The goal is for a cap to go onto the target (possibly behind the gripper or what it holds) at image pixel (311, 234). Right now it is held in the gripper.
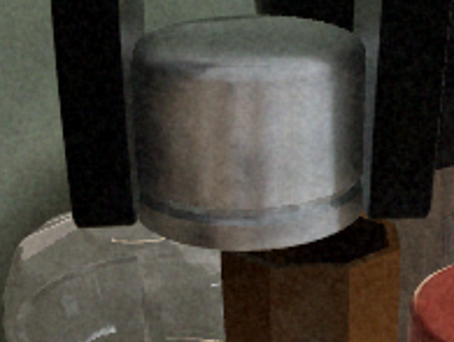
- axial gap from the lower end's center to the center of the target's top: 6.0 mm
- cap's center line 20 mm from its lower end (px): x=248, y=38
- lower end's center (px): x=249, y=195
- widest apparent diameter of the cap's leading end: 236 px
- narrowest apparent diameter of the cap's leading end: 101 px

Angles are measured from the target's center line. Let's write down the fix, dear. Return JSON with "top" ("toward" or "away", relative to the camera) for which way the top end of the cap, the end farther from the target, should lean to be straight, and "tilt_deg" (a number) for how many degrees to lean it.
{"top": "away", "tilt_deg": 7}

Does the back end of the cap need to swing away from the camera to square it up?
Yes

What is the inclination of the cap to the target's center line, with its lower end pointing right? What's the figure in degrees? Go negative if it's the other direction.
-1
